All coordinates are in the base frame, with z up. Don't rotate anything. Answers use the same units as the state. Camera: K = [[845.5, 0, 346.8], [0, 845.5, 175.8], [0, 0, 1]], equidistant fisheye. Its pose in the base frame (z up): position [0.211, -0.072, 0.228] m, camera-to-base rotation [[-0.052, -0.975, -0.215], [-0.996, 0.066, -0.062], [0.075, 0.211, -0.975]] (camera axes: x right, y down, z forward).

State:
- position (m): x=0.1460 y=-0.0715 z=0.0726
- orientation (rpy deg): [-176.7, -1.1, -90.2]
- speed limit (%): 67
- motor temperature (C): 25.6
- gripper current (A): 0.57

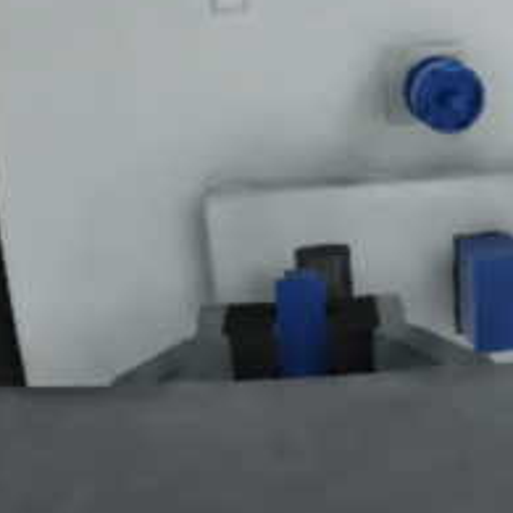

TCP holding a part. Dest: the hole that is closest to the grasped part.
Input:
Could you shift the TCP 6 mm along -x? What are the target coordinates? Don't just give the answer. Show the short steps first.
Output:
Now at x=0.1460 y=-0.0715 z=0.0726
Move by x=-0.0060 y=0.0000 z=0.0000
x: 0.1460 - 0.0060 = 0.1400
y: -0.0715 + 0.0000 = -0.0715
z: 0.0726 + 0.0000 = 0.0726
Answer: x=0.1400 y=-0.0715 z=0.0726

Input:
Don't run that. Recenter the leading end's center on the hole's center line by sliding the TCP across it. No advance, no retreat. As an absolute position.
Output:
x=0.1446 y=-0.0767 z=0.0726
